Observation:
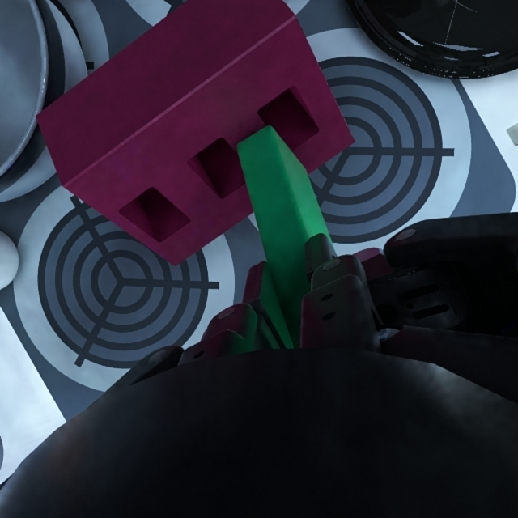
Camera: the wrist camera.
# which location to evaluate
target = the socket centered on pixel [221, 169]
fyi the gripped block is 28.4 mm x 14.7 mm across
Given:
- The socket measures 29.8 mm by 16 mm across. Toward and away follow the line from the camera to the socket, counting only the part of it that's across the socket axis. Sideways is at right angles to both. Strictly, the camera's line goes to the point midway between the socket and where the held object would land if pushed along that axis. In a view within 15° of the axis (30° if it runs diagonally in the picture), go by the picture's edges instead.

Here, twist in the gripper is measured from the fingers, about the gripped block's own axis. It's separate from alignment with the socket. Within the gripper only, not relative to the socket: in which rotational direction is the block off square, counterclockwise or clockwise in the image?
Counterclockwise

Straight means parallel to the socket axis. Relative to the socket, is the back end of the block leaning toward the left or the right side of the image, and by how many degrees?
Toward the left side, 11 degrees

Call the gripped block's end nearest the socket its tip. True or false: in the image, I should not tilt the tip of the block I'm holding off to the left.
False

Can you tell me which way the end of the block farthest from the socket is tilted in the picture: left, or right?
Left

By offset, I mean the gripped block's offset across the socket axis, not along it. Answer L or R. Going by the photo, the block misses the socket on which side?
R

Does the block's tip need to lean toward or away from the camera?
It needs to lean toward the camera.

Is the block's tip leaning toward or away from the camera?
It's leaning away from the camera.

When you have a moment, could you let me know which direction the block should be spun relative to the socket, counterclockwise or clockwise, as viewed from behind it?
Clockwise

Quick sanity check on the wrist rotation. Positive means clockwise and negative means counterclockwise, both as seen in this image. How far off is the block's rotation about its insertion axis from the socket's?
-5°

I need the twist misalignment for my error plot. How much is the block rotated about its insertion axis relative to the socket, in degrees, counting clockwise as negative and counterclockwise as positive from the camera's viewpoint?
5°
